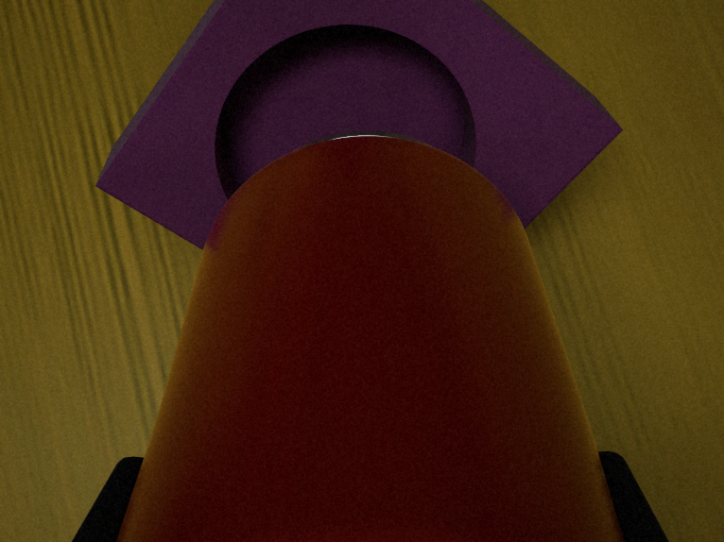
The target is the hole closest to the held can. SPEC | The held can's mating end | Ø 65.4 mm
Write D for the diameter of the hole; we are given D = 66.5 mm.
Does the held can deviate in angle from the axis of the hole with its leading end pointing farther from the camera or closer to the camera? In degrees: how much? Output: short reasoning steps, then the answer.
If it were straight, the held can would be seen about 31° from end-on
It's seen about 31° from end-on
Its tail end leans 31 - 31 = 0°
Answer: 0°
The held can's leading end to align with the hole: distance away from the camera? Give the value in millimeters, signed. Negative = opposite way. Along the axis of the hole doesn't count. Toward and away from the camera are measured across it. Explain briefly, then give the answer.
Leading end at (366, 244), hole at (346, 154)
Gap along the axis ≈ 42.1 mm
Pushed straight in, it lands at (354, 161)
Its miss has a component of 7.3 px farther from the camera
Scale that way ≈ 3.57 px/mm
Offset = 7.3 / 3.57 = 2.0 mm
Answer: -2.0
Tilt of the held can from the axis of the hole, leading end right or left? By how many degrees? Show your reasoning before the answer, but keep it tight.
Leading end at (366, 244)
50 mm back along its center line: (366, 401)
If it were straight, that would be at (388, 398)
The difference has a component of 21.3 px left
At about 6.06 px/mm, that's 21.3 / 6.06 = 3.5 mm
Its tail end leans asin(3.5 / 50) = 4° that way, so its leading end points right
Answer: Right, 4°
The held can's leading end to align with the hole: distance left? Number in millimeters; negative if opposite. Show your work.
Leading end at (366, 244), hole at (346, 154)
Gap along the axis ≈ 42.1 mm
Pushed straight in, it lands at (354, 161)
Its miss has a component of 6.7 px right
Scale that way ≈ 3.91 px/mm
Offset = 6.7 / 3.91 = 1.7 mm
Answer: 1.7
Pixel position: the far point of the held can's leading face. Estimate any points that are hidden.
(379, 343)
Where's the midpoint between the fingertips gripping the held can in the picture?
(369, 468)
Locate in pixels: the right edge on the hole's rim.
(475, 137)
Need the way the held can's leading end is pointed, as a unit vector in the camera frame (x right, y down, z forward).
[0.00, -0.54, 0.84]
